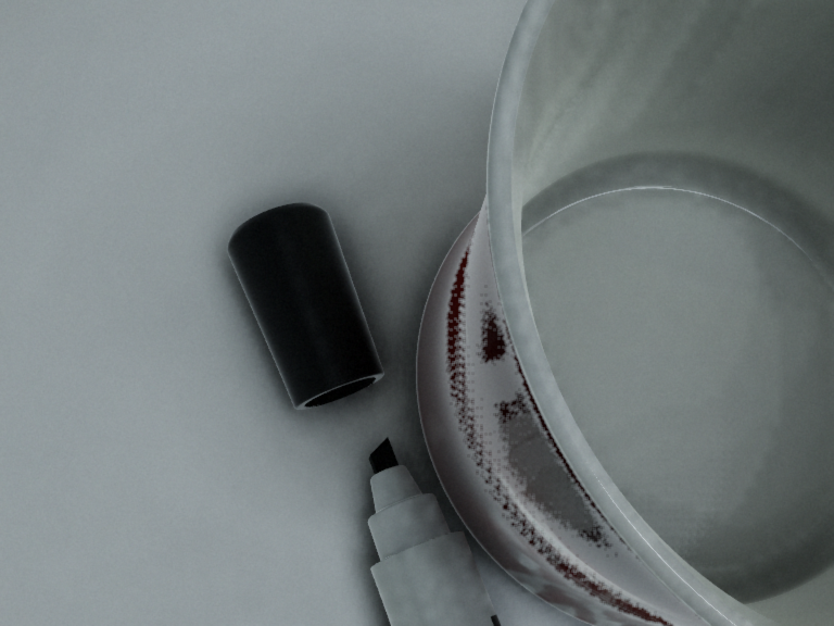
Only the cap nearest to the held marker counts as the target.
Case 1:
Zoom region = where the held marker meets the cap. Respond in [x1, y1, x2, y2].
[230, 300, 520, 590]
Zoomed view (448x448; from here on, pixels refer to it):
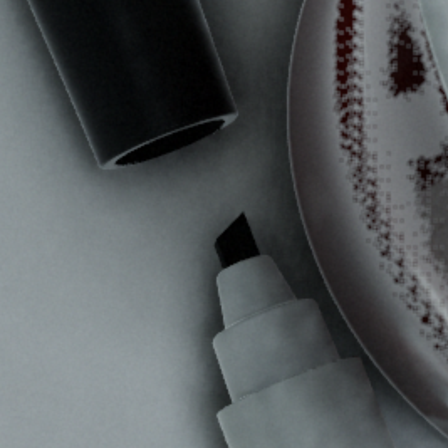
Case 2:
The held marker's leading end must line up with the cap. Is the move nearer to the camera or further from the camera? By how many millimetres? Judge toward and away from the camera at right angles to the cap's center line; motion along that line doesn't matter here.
nearer, 1.8 mm
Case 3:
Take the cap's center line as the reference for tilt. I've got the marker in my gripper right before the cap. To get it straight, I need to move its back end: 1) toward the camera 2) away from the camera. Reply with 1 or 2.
2
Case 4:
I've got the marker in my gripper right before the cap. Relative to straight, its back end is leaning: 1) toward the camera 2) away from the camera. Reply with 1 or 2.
1
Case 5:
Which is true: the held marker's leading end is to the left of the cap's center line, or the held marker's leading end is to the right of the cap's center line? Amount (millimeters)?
right, 3.3 mm
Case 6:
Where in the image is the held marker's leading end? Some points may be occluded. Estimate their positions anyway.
(229, 218)
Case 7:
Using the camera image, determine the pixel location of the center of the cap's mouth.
(169, 141)
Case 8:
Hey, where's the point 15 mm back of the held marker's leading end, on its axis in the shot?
(278, 344)
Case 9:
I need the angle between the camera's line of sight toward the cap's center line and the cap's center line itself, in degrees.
81°
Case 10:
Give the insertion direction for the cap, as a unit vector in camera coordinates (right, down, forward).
[-0.36, -0.91, 0.20]
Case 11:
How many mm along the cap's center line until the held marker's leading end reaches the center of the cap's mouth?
10.3 mm
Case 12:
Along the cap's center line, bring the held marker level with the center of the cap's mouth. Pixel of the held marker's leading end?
(197, 133)
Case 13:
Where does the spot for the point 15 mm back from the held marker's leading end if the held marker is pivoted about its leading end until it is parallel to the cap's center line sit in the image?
(278, 345)
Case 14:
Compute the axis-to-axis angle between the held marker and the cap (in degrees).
8°
